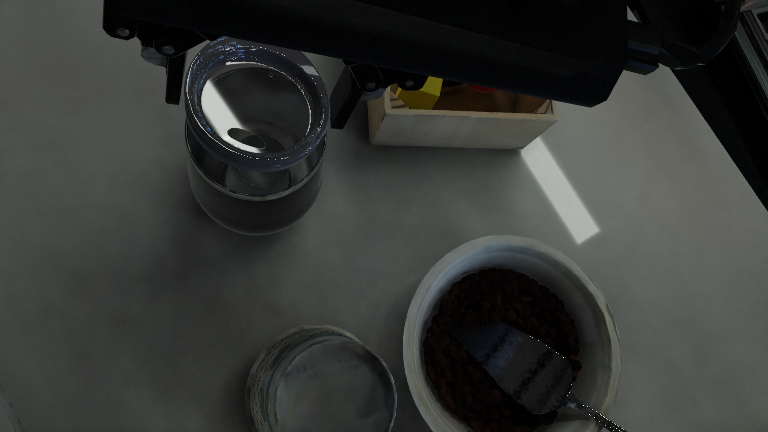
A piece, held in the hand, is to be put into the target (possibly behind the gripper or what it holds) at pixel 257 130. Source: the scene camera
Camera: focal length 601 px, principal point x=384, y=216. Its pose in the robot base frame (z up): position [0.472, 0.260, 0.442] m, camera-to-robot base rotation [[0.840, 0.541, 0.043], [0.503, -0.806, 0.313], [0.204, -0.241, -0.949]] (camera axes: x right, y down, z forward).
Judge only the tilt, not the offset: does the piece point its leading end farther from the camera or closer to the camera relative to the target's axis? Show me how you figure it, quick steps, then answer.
Leading end at x=255, y=114
10 mm back along its center line: x=259, y=103
If it were straight, that would be at x=255, y=106
The difference has a component of 3.4 px farther from the camera
At about 1.73 px/mm, that's 3.4 / 1.73 = 2.0 mm
Its back end leans asin(2.0 / 10) = 12° that way, so its leading end points closer to the camera
Answer: Closer
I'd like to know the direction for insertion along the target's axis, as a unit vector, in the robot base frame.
[0.00, 0.00, -1.00]
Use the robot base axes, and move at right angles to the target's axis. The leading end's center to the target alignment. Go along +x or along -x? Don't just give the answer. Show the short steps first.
Move right ≈ 1.0 mm, along [0.83, 0.55, 0.00]
Move farther from the camera ≈ -4.5 mm, along [-0.55, 0.83, 0.00]
x: 1.0 × 0.83 + -4.5 × -0.55 = 3.3 mm
Answer: +x
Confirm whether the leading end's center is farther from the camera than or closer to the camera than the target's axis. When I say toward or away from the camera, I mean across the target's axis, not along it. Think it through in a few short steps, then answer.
Leading end at x=255, y=114, target at x=257, y=130
Gap along the axis ≈ 12.2 mm
Pushed straight in, it lands at x=255, y=122
Its miss has a component of 7.4 px farther from the camera
Scale that way ≈ 1.64 px/mm
Offset = 7.4 / 1.64 = 4.5 mm
Answer: Farther
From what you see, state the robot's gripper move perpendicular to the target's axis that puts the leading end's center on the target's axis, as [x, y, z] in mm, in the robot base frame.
[3.3, -3.2, 0.0]
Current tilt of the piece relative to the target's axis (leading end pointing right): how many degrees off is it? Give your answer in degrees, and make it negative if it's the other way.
-10
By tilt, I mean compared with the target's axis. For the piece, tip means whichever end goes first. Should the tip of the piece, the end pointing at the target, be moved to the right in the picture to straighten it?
Yes
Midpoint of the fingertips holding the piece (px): x=255, y=114
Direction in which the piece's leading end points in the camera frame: [-0.36, 0.42, 0.83]
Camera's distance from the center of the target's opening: 35.2 cm
